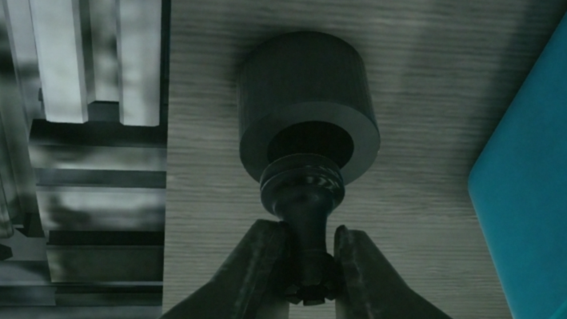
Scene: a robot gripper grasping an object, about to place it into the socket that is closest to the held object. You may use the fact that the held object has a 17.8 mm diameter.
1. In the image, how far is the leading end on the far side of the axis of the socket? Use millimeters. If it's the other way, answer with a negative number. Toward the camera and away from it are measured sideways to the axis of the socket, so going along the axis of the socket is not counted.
-1
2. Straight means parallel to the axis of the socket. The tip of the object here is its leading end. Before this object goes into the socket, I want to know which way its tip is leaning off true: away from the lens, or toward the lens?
Toward the lens
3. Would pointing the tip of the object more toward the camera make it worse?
Yes
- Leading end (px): (300, 177)
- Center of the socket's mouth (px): (310, 151)
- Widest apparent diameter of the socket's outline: 88 px
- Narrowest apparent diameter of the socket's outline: 58 px
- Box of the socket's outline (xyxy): [267, 121, 354, 179]
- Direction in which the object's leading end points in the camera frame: [-0.10, -0.80, 0.60]
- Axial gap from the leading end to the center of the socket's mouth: 8 mm
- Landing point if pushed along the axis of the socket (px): (297, 150)
